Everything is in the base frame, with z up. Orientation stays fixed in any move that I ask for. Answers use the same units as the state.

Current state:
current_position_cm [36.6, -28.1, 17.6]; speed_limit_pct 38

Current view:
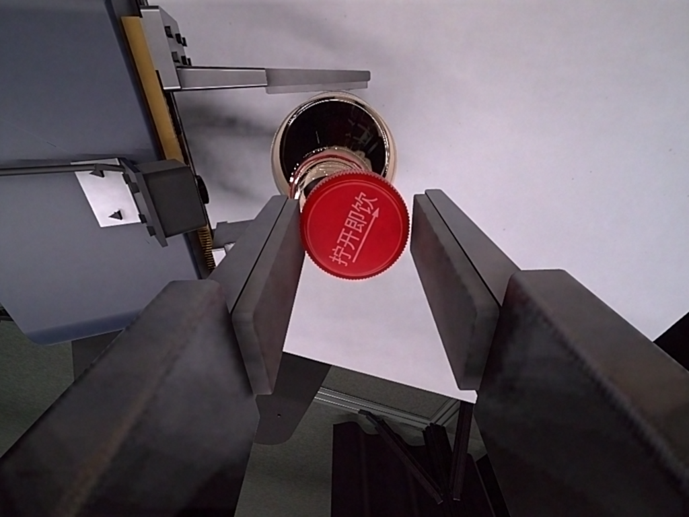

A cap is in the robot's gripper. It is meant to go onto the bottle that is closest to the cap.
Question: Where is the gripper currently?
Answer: [36.6, -28.1, 17.6]

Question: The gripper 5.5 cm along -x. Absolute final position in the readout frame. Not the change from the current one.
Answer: [31.1, -28.1, 17.6]

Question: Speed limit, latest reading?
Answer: 38%
